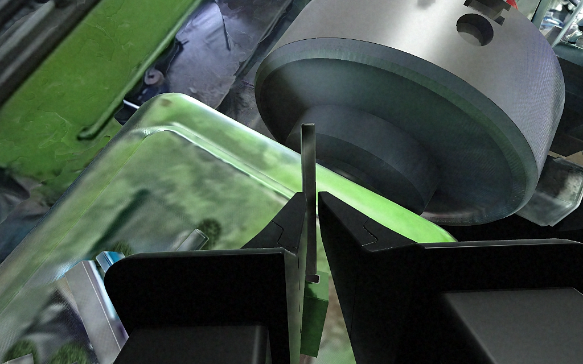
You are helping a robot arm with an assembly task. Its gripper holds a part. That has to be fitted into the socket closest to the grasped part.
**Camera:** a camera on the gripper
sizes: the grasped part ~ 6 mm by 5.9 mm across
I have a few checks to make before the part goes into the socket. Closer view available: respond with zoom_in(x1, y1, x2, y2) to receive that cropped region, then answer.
zoom_in(240, 200, 350, 310)
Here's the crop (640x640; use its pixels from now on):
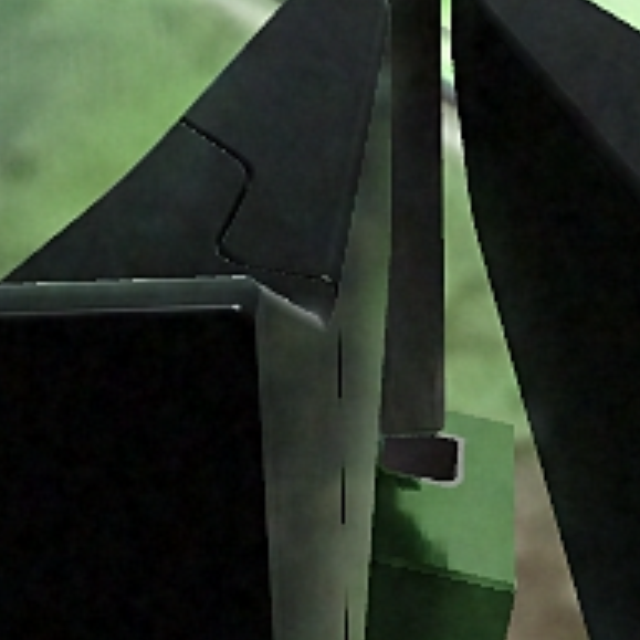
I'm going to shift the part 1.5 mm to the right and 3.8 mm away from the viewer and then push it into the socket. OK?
No. Tilt the part's tail end 10° to the right and 2° away from the viewer, pivoting on its leading end. Roll it 12° clockwise, as seen from its tail end. Then make that move, and push it straight in.
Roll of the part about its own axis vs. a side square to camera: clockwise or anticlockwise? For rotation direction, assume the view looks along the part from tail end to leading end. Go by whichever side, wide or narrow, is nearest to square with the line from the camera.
Anticlockwise
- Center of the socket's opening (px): (420, 453)
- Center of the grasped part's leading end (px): (408, 420)
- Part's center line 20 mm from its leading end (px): (405, 210)
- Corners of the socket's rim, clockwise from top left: (386, 424), (458, 440), (456, 484), (380, 468)
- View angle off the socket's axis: 56°
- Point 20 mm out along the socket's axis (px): (457, 254)
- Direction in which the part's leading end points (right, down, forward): [0.03, 0.97, 0.24]
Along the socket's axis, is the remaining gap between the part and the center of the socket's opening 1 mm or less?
No
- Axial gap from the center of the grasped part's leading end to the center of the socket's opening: 5.5 mm
